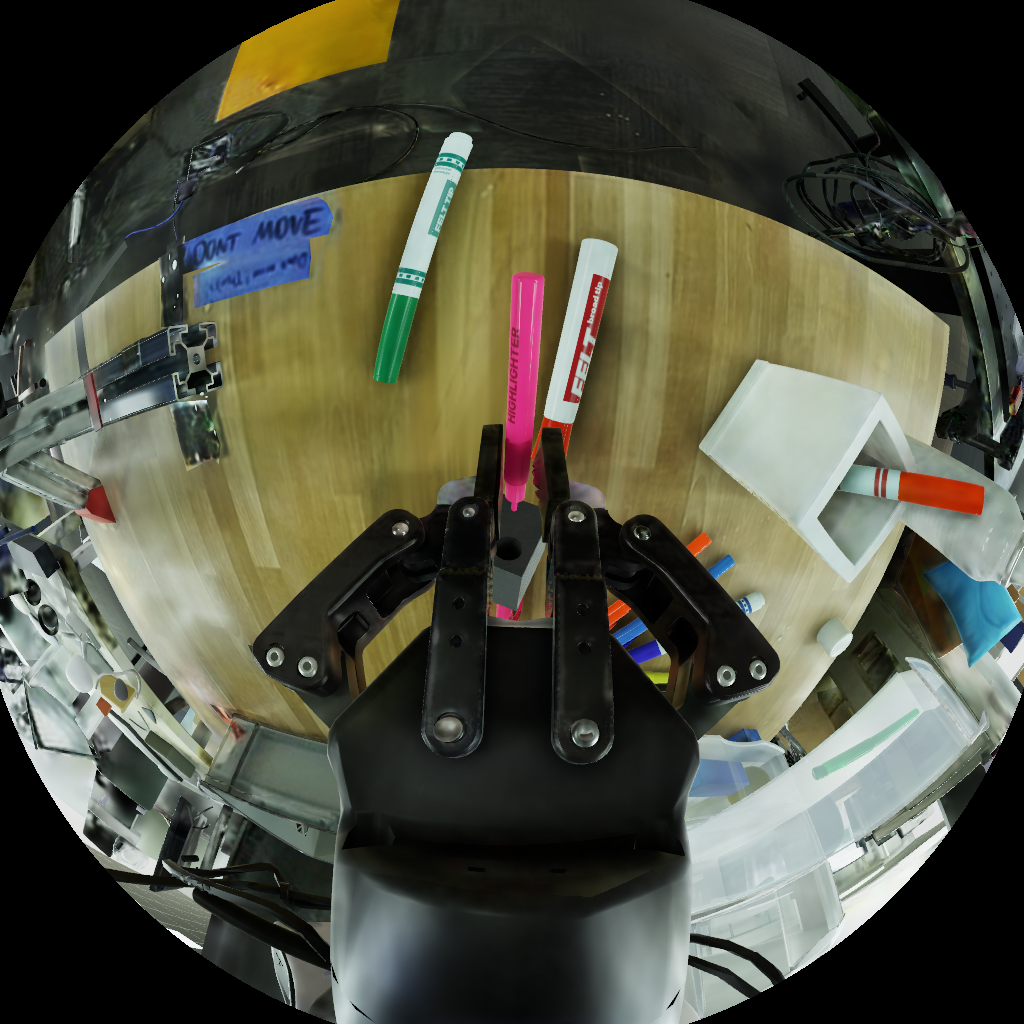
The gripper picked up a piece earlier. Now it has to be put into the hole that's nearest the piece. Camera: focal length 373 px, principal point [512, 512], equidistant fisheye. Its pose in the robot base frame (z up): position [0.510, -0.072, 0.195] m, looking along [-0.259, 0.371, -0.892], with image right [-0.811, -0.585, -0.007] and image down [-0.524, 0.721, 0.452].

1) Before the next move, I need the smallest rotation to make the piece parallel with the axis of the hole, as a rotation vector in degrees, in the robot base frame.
[1, 0, -1]

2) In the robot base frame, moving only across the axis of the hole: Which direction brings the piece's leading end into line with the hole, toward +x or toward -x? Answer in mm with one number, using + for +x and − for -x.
-1.3

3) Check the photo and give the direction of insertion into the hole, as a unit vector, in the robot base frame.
[-0.49, 0.78, -0.39]

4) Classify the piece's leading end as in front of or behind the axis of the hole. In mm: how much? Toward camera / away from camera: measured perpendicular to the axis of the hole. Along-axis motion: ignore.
12.8 mm behind

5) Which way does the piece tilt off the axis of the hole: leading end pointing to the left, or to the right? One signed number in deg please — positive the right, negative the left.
1

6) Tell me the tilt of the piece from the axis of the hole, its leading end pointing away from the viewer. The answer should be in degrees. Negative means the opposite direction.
0

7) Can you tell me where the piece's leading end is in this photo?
[514, 510]

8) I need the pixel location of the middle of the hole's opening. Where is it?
[508, 548]

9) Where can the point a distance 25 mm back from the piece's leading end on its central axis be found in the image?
[516, 468]

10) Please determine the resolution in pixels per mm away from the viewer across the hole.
1.9

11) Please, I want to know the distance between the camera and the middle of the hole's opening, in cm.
16.2 cm

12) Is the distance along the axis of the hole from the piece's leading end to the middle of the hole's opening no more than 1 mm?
No

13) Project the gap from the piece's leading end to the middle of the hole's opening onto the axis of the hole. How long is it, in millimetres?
10.5 mm

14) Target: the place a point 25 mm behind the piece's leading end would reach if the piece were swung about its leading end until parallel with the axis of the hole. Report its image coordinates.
[518, 467]

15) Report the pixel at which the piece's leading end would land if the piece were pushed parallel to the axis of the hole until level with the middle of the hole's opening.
[512, 525]
